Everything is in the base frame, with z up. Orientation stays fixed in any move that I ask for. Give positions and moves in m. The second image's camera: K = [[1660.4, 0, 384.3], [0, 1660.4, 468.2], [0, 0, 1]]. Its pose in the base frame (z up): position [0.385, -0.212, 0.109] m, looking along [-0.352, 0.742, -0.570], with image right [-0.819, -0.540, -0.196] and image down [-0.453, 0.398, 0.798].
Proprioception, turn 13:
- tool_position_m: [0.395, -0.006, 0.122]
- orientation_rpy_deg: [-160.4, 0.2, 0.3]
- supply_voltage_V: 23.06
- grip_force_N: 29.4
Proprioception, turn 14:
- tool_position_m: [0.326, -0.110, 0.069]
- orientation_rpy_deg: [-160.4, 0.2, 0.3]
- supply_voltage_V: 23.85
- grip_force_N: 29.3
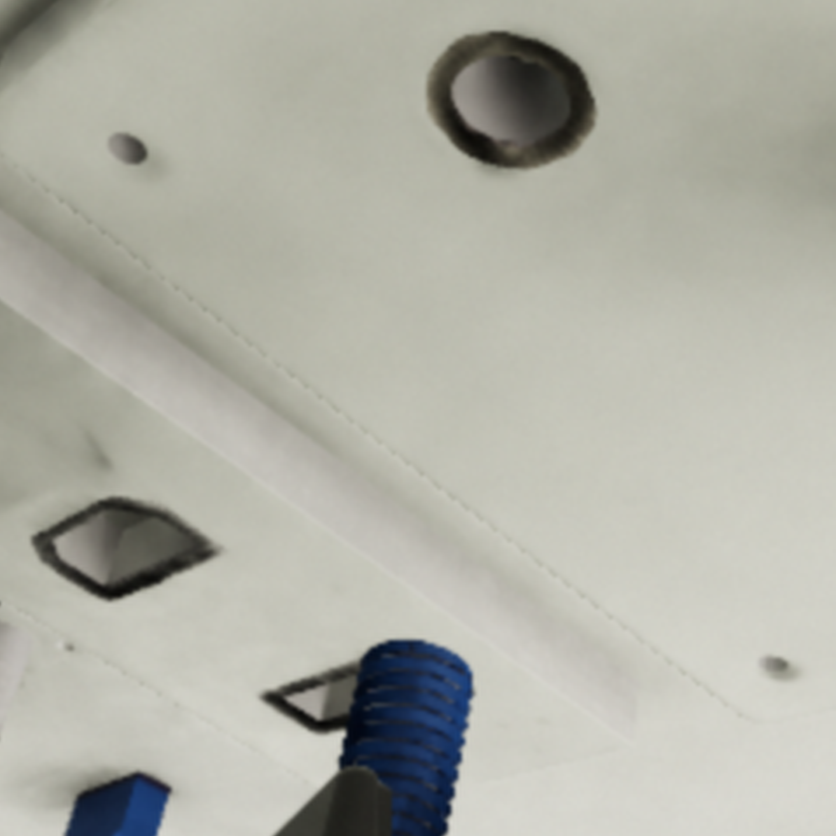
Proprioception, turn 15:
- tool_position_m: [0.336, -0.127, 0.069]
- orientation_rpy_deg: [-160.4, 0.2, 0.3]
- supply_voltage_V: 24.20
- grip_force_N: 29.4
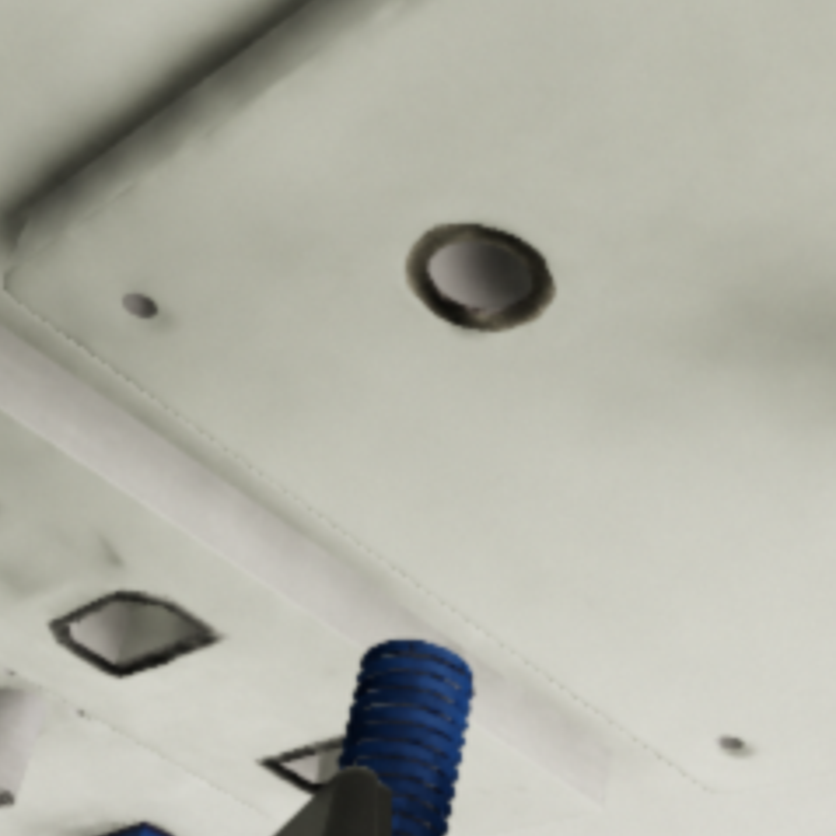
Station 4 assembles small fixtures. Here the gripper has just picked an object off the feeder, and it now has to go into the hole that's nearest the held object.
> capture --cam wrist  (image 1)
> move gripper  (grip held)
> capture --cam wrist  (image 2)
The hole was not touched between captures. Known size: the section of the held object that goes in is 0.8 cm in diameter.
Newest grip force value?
29.4 N
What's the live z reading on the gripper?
0.069
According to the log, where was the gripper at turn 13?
[0.395, -0.006, 0.122]
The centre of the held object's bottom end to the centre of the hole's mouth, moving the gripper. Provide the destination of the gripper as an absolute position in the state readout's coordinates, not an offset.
[0.336, -0.124, 0.030]
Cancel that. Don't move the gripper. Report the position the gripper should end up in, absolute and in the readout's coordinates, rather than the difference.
[0.336, -0.127, 0.069]
